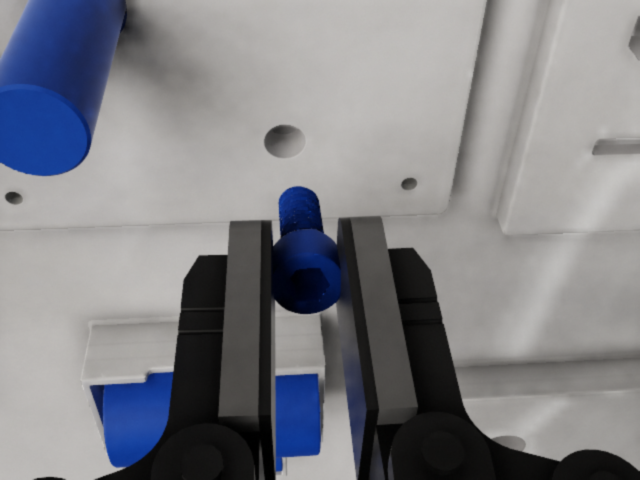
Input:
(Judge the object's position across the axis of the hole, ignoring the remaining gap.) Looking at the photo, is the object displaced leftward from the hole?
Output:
No
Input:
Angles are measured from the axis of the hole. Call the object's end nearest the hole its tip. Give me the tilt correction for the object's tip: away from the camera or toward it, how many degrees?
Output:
Toward the camera, 11°
